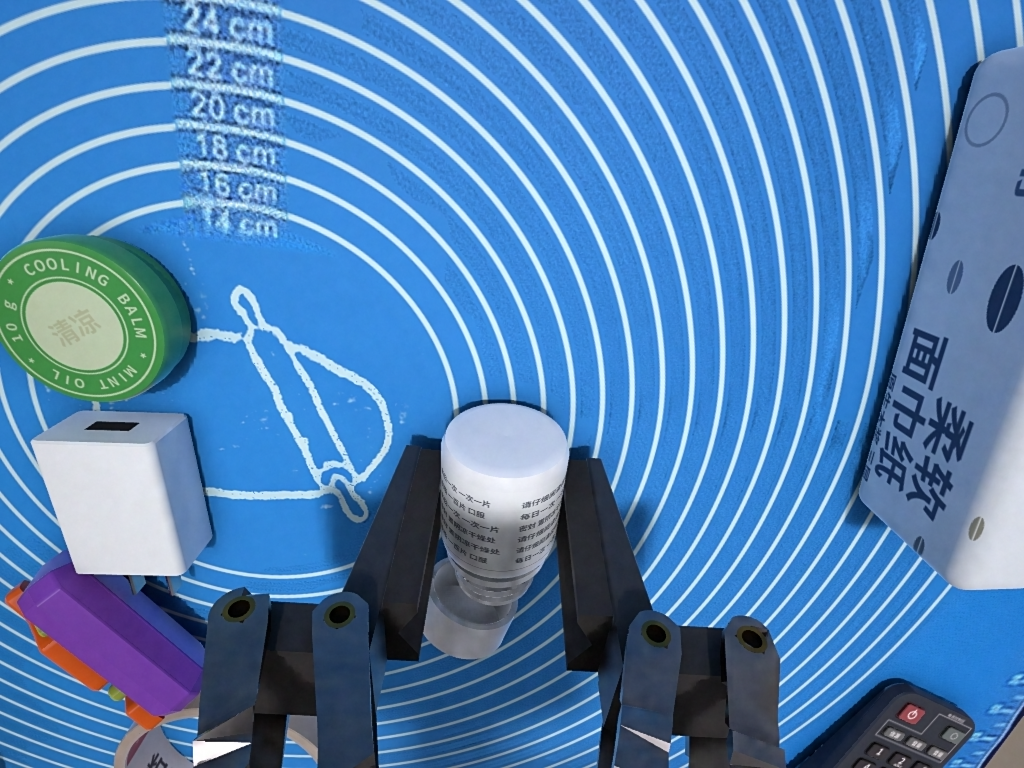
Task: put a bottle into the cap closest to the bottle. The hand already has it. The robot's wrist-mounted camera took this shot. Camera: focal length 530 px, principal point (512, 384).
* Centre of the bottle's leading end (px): (494, 573)
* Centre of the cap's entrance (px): (473, 589)
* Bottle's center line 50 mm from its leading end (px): (504, 458)
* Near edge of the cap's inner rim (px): (460, 618)
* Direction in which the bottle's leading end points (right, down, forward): [-0.08, 0.85, 0.52]
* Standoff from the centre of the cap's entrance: 6.7 mm
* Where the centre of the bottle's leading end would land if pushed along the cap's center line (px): (487, 588)
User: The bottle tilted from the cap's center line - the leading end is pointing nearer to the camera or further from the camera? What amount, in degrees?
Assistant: Further, 13°
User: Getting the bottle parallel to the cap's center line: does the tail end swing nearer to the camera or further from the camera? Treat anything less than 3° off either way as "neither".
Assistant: Further
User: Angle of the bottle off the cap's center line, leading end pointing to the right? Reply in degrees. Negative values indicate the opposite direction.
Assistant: 12
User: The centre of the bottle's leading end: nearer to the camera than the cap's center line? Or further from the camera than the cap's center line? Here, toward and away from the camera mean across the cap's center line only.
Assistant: Further
